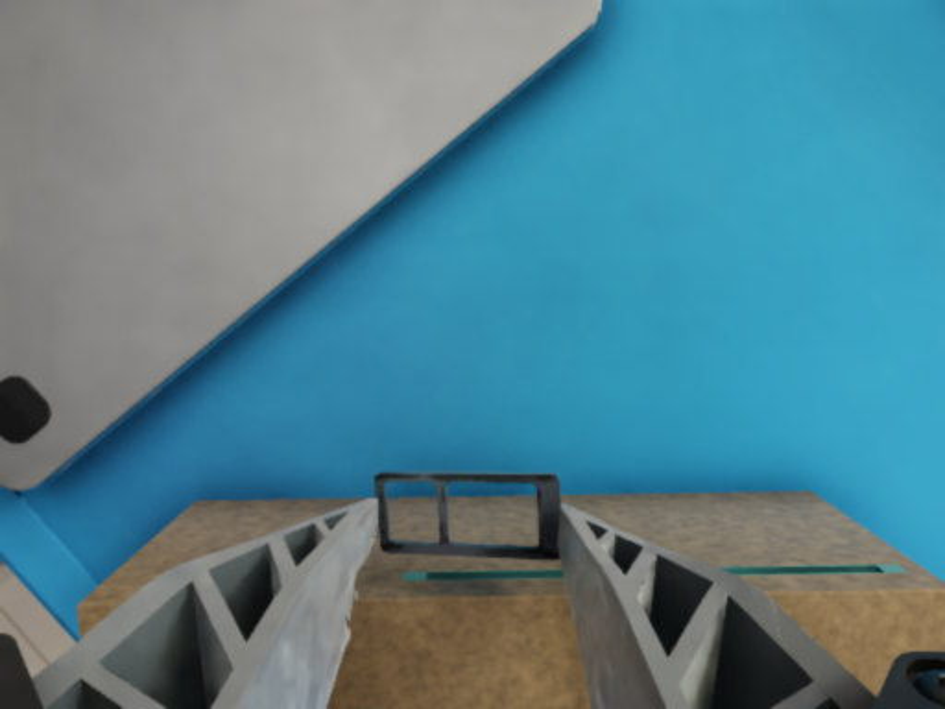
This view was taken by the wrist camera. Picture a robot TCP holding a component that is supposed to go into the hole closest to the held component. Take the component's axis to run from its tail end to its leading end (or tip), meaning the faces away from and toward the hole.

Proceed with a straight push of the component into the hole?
No. Turn the component 8 degrees counterclockwise, as seen from its tail end. Move the component 8.0 mm right and 6.5 mm away from the camera. Then guide it straight in.
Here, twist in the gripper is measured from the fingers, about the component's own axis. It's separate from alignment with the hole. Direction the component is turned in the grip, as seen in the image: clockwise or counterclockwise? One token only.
clockwise
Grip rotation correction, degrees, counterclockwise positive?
+7°
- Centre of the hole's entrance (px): (516, 574)
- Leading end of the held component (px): (470, 555)
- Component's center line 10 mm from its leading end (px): (469, 497)
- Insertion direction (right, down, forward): [0.02, 0.99, 0.14]
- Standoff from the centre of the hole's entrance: 6.5 mm
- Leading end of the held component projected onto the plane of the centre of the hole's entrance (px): (470, 592)
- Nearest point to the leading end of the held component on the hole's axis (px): (516, 539)
